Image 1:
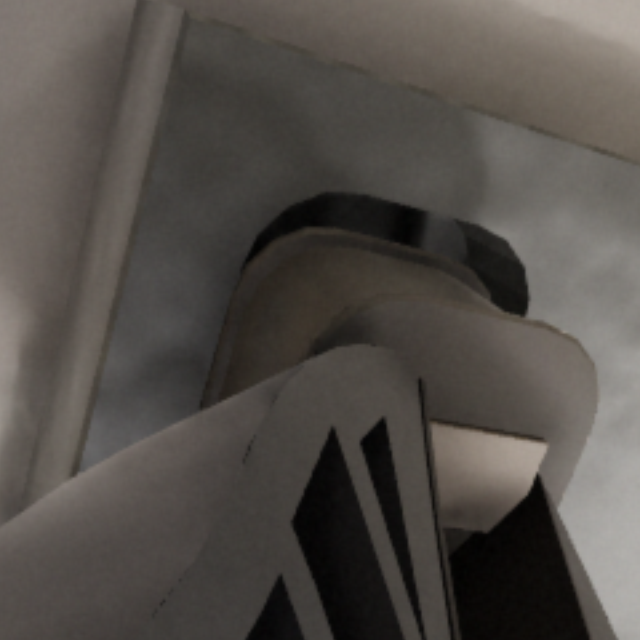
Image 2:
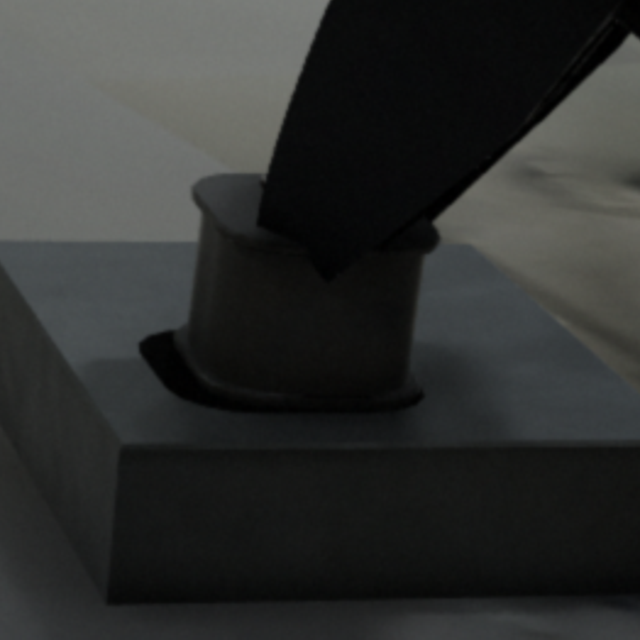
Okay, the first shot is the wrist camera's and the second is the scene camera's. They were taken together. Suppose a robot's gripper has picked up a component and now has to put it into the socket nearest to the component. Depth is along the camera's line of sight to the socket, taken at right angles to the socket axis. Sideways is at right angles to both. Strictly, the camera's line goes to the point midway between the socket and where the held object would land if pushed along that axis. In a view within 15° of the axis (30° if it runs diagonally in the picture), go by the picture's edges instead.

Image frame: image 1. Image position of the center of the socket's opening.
[370, 365]
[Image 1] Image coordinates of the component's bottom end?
[347, 374]
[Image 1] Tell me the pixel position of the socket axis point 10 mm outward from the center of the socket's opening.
[415, 406]
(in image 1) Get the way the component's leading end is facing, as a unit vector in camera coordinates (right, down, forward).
[-0.32, -0.41, 0.86]
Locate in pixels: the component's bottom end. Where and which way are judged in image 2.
[294, 367]
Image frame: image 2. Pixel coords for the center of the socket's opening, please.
[279, 369]
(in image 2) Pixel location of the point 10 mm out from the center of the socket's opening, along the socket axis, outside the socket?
[287, 290]
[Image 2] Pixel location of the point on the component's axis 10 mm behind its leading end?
[304, 289]
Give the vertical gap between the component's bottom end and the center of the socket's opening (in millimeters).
1.2 mm
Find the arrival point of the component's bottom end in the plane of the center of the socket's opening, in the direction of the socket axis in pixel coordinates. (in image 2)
[293, 377]
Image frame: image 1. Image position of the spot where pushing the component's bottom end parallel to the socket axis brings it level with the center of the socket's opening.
[342, 370]
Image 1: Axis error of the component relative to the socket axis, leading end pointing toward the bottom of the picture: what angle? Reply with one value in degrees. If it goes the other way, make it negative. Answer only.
-2
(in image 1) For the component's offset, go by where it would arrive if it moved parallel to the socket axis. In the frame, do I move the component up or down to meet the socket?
up
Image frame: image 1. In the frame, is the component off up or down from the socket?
down
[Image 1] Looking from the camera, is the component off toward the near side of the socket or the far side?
Near side
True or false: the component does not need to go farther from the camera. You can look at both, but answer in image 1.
False
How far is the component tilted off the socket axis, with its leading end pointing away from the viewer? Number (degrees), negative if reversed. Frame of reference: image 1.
+2
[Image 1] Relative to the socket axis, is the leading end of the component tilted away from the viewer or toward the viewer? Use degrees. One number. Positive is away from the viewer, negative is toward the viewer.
+2
